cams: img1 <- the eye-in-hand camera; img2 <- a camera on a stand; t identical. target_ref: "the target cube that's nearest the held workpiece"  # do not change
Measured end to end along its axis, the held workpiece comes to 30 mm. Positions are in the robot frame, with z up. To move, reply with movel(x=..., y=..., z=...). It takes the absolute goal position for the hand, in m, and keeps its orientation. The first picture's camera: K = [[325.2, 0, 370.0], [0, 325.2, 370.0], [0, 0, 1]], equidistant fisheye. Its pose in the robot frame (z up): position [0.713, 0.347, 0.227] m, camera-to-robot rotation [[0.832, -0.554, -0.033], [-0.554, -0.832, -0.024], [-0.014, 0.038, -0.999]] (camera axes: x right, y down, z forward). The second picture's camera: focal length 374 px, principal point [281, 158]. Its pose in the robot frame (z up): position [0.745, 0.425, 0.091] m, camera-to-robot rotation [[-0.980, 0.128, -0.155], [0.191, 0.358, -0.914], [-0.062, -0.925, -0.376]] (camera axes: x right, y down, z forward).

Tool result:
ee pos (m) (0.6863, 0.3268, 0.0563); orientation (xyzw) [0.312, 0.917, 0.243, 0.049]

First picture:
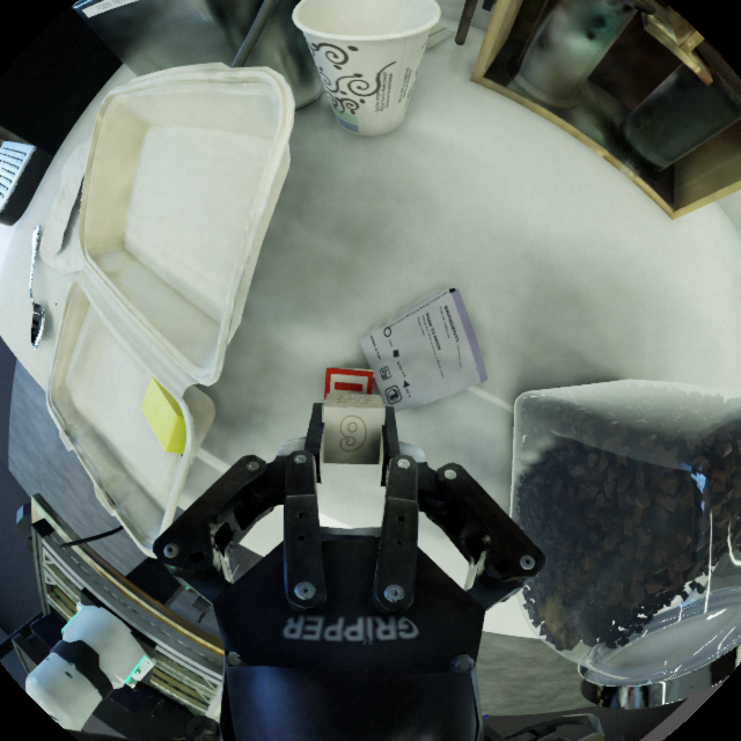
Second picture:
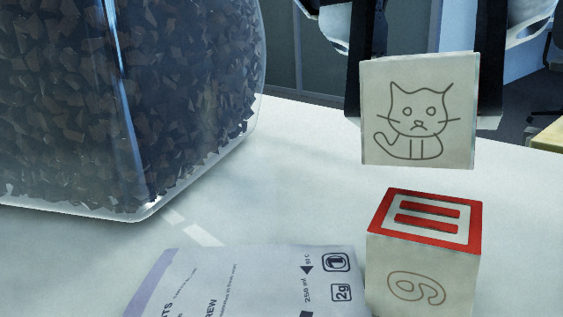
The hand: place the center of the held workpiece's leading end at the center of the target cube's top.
movel(x=0.6902, y=0.3398, z=0.0423)

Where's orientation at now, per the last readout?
[0.312, 0.917, 0.243, 0.049]

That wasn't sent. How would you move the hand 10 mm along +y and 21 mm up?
movel(x=0.6863, y=0.3368, z=0.0773)
